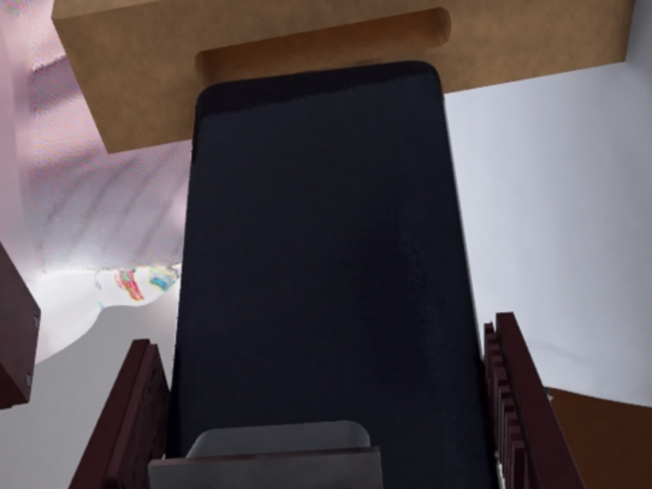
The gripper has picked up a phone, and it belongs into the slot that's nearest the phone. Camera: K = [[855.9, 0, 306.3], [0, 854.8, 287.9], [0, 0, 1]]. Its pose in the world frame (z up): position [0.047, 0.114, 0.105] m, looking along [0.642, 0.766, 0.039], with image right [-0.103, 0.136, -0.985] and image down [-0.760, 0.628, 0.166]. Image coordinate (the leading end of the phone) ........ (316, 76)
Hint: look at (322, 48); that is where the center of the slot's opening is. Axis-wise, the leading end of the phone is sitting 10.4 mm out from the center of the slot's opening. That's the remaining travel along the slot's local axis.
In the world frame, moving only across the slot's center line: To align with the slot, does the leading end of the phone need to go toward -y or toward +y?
-y
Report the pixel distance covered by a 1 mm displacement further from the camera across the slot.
2.8
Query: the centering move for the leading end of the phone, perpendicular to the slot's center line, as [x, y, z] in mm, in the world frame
[0.0, -2.5, -3.6]
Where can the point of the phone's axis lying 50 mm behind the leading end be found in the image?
(319, 202)
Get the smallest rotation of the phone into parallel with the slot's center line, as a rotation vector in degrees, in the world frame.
[0, -6, 6]
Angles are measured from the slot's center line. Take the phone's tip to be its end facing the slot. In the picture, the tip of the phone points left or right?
right
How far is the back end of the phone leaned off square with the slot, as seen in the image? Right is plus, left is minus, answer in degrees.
-6°
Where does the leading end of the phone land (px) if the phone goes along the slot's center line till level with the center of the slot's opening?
(312, 57)
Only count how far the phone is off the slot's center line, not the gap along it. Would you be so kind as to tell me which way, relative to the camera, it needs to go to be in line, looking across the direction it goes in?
Toward the camera
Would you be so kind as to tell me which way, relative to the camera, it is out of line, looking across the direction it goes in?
Away from the camera
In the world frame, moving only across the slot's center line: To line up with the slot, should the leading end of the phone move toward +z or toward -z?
-z
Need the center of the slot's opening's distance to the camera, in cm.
27.6 cm
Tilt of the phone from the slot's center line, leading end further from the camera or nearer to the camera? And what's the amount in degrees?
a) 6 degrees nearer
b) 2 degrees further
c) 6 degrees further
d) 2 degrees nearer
a
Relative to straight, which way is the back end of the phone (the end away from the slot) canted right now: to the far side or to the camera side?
Far side
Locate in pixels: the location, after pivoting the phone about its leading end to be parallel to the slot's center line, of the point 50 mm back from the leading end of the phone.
(336, 187)
